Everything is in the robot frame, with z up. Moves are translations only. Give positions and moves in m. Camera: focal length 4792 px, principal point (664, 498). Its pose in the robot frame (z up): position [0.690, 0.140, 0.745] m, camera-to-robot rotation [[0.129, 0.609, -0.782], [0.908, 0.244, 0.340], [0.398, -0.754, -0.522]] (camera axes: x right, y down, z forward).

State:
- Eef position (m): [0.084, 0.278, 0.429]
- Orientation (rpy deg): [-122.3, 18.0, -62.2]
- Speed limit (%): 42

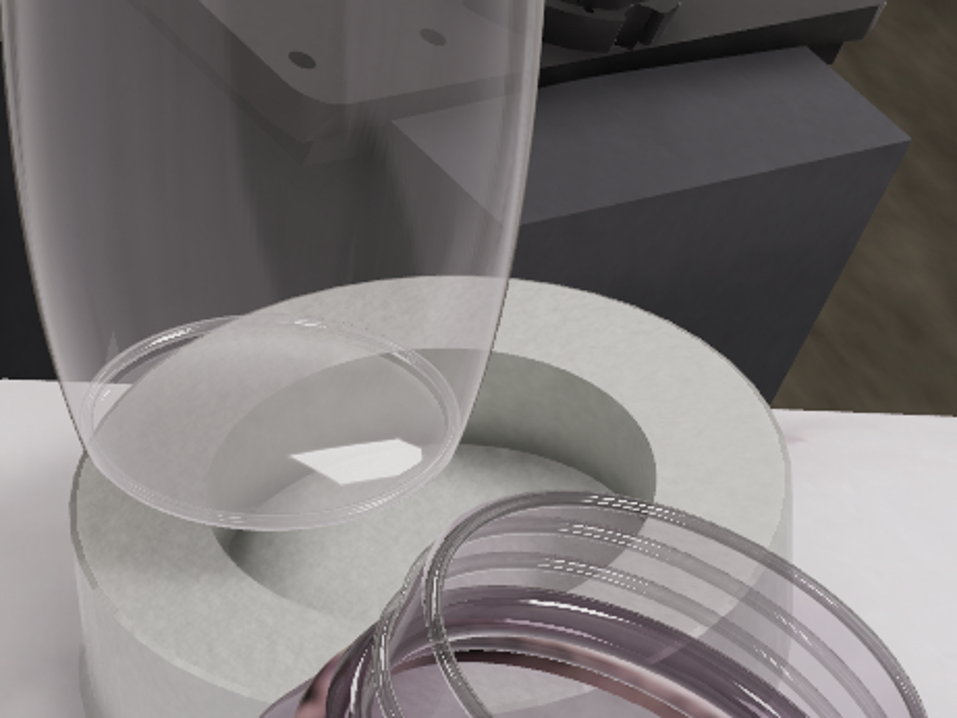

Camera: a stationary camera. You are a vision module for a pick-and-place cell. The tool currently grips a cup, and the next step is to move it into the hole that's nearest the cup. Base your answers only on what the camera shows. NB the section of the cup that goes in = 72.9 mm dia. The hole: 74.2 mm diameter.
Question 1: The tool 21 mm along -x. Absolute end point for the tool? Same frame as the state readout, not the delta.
[0.063, 0.278, 0.429]

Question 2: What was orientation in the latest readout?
[-122.3, 18.0, -62.2]
